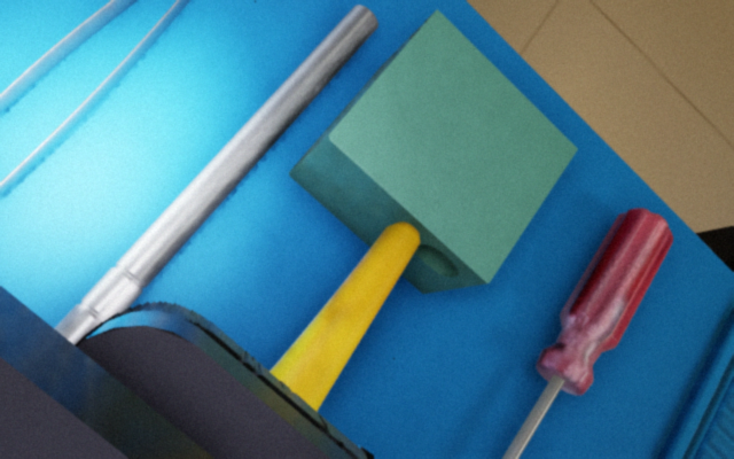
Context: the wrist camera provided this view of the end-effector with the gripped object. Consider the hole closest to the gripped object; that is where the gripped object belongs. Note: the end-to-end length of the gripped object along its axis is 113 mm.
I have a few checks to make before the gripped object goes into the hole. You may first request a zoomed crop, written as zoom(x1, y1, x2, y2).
zoom(260, 150, 530, 420)
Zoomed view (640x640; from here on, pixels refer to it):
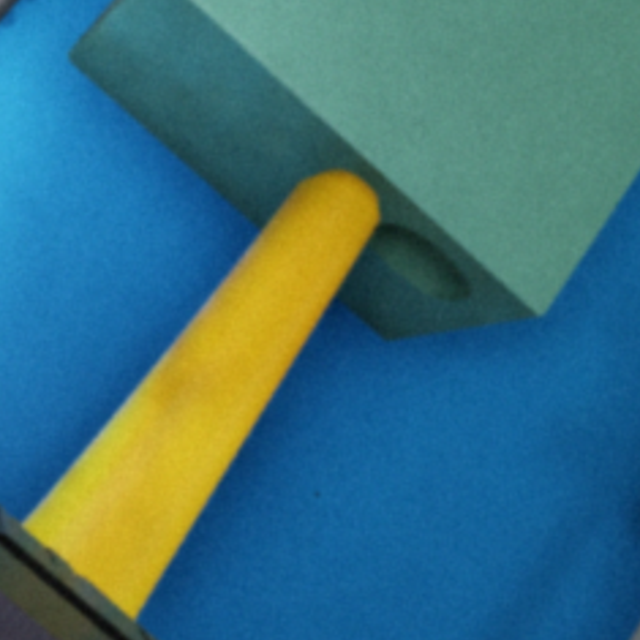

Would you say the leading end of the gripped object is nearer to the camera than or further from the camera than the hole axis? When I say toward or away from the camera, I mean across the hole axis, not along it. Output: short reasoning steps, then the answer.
Leading end at [351, 188], hole at [418, 262]
Gap along the axis ≈ 1.1 mm
Pushed straight in, it lands at [358, 179]
Its miss has a component of 32.6 px nearer to the camera
Scale that way ≈ 4.38 px/mm
Offset = 32.6 / 4.38 = 7.4 mm
Answer: nearer

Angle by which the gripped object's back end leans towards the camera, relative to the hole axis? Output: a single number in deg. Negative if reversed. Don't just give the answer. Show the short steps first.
Leading end at [351, 188]
30 mm back along its center line: [142, 468]
If it were straight, that would be at [141, 469]
The difference has a component of 1.3 px nearer to the camera
At about 2.35 px/mm, that's 1.3 / 2.35 = 0.6 mm
Its back end leans asin(0.6 / 30) = 1° that way, so its leading end points further from the camera
Answer: 1

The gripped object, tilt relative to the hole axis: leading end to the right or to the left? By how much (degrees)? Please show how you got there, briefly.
Leading end at [351, 188]
30 mm back along its center line: [142, 468]
If it were straight, that would be at [141, 469]
The difference has a component of 0.1 px to the right
At about 12.71 px/mm, that's 0.1 / 12.71 = 0.0 mm
Its back end leans asin(0.0 / 30) = 0° that way
Answer: 0 deg
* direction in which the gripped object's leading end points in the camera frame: [0.57, -0.73, 0.37]
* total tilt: 1 deg
